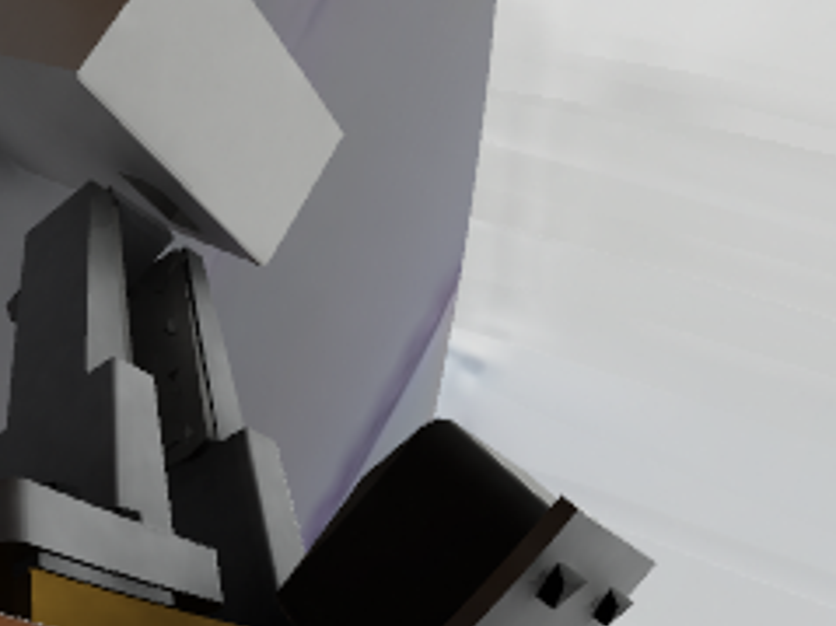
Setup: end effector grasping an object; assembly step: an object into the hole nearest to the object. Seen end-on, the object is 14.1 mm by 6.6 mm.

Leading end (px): (144, 215)
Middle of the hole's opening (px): (163, 204)
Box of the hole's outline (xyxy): [117, 172, 202, 232]
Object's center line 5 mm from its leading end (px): (125, 236)
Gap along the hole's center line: 3.7 mm
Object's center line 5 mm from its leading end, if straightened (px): (128, 239)
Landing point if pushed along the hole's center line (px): (155, 197)

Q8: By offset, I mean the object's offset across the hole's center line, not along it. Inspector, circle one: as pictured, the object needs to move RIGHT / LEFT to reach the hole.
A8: Right

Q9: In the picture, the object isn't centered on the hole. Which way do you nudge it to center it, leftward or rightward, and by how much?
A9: Rightward, 1.7 mm

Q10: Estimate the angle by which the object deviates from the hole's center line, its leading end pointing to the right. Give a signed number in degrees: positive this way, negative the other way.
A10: +9

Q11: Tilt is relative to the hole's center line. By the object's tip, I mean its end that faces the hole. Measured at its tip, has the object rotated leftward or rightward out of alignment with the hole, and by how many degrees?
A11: Rightward, 9°

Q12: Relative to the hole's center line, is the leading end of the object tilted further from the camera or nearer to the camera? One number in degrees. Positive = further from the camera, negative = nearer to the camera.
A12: -21

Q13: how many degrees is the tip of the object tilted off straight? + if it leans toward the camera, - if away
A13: +21°

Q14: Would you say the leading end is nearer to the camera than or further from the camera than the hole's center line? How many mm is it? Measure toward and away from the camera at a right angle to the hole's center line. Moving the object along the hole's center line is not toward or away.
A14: Unclear from this view: somewhere between 10.0 mm nearer and 3.0 mm further. I'd look again from closer, or from another side.

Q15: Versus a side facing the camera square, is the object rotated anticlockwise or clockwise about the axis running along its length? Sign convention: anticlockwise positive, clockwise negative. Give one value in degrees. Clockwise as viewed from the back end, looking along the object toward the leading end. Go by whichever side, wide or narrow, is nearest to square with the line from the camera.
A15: -35
